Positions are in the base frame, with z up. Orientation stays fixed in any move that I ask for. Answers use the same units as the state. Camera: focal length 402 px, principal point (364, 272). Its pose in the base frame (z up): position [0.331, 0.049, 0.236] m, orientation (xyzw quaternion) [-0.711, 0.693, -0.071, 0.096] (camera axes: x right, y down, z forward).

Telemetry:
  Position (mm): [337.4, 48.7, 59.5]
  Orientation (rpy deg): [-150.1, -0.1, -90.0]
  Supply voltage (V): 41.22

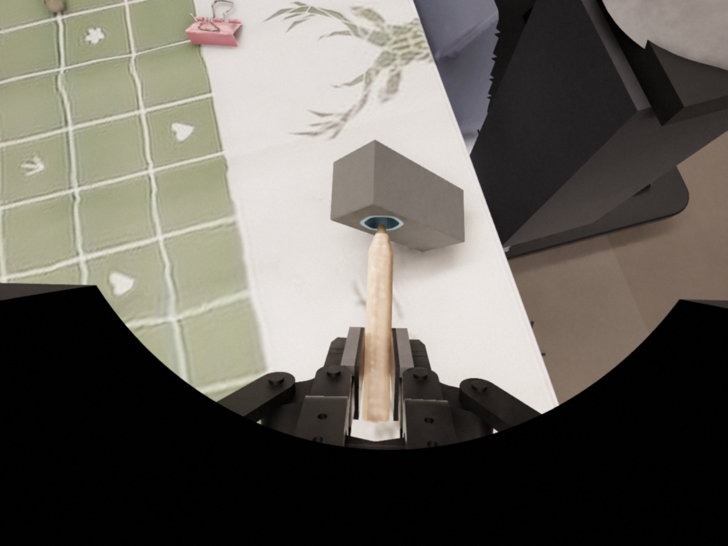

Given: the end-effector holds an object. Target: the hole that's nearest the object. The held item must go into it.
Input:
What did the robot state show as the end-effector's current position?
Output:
[337.4, 48.7, 59.5]
